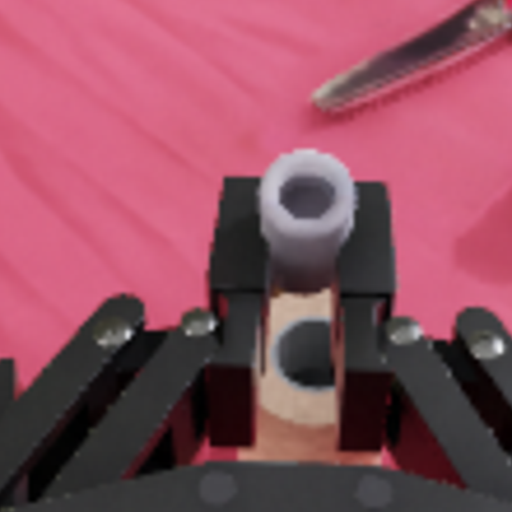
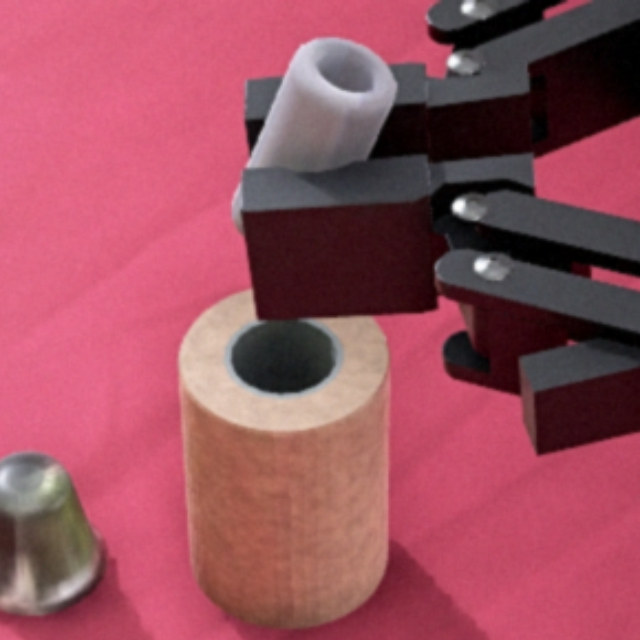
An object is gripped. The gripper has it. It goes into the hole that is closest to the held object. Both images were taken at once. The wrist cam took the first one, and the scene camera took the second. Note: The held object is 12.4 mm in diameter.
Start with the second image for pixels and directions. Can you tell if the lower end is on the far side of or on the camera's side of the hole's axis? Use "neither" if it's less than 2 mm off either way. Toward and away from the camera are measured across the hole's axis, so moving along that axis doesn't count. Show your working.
The second image: lower end at (278, 225), hole at (283, 356)
The first image: lower end at (304, 257), hole at (316, 353)
Let g be the gap along the axis, d the offset away from the second image's camera, and s the offset to the right in the second image
s ≈ -0.3 mm
In the second image it looks 15.5 mm out along the axis: 0.71 g + 0.71 d = 15.5
In the first image it looks -2.5 mm across the axis (right is positive): 1.0 d + 0.05 s = -2.5
Solving: g = 24.3 mm, d = -2.5 mm
Answer: Camera's side
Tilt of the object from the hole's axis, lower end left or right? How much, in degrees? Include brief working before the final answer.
Lower end at (278, 225)
20 mm back along its center line: (333, 102)
If it were straight, that would be at (274, 95)
The difference has a component of 58.3 px right
At about 8.79 px/mm, that's 58.3 / 8.79 = 6.6 mm
Its back end leans asin(6.6 / 20) = 19° that way, so its lower end points left
Answer: 19 deg left
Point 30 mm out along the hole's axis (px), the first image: (322, 235)
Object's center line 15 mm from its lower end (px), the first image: (306, 220)
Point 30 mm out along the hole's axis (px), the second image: (279, 176)
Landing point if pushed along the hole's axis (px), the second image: (281, 370)
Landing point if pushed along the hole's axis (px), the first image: (300, 351)
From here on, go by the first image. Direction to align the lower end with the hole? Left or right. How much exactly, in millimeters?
2.5 mm right
